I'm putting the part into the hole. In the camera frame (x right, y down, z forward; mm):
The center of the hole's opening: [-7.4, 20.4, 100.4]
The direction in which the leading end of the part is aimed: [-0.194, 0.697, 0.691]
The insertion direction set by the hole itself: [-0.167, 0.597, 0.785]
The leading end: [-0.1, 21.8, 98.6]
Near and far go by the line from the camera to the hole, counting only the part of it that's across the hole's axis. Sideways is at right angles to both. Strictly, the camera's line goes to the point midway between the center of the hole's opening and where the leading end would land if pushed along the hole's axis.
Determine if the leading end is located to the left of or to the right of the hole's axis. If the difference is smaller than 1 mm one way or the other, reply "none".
right
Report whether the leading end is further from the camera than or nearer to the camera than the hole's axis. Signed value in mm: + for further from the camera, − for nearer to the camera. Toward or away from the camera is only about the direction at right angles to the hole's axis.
-0.3
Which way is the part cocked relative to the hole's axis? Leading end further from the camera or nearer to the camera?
nearer
